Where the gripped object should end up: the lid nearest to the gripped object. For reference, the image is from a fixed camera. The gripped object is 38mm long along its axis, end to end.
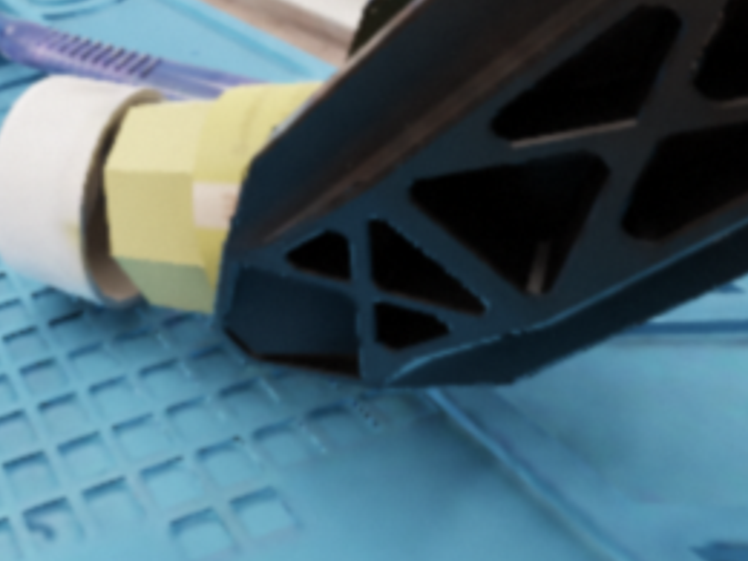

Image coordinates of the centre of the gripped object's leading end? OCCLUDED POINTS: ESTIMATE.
[161, 198]

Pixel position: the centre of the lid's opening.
[137, 197]

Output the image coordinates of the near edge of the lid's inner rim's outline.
[88, 185]

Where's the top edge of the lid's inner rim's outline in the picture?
[156, 98]

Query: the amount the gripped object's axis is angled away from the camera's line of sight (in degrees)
58.9 degrees

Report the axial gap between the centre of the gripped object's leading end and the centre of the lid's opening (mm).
5.1 mm

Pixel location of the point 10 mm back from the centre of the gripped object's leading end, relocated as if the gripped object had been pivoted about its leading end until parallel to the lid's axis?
[227, 215]

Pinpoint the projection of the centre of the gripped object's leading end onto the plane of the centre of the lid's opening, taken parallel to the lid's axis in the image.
[130, 190]

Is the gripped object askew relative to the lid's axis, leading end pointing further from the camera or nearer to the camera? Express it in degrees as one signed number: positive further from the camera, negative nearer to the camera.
7.0

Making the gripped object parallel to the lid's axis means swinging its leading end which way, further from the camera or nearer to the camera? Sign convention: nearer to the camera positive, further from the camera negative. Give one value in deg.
7.0

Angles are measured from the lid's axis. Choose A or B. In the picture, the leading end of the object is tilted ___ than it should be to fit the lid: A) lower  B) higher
A

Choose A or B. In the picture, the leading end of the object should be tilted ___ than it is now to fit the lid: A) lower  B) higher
B
